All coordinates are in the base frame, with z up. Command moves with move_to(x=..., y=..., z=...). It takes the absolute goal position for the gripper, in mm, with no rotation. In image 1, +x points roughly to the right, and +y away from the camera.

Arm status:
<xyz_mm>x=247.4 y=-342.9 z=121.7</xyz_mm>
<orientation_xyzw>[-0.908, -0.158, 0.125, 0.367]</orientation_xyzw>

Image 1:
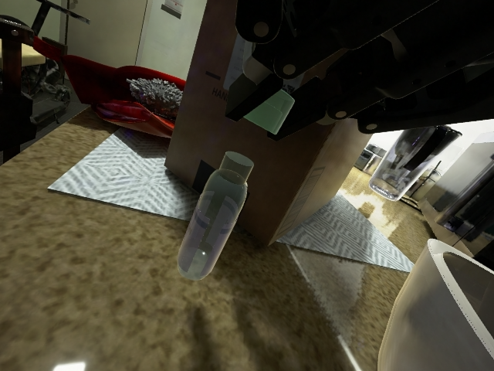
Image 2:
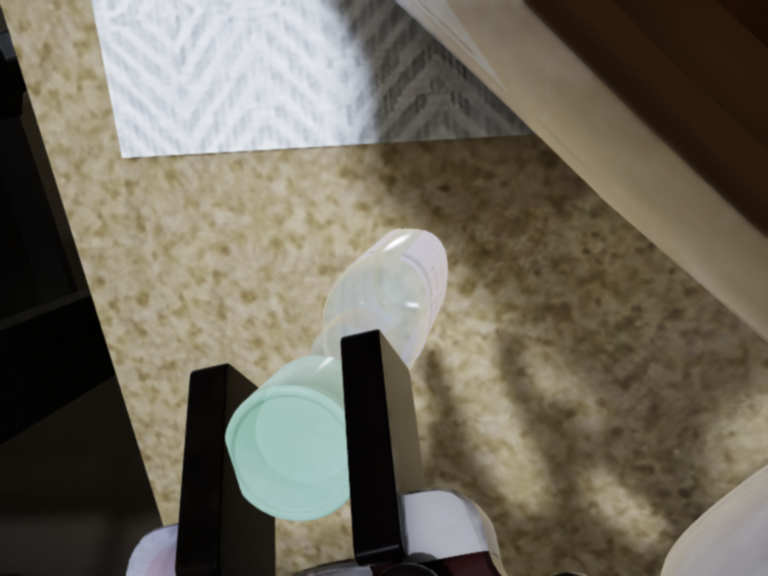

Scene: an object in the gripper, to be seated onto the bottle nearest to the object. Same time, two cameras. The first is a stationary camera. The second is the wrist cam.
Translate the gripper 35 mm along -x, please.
move_to(x=212.4, y=-342.9, z=121.7)
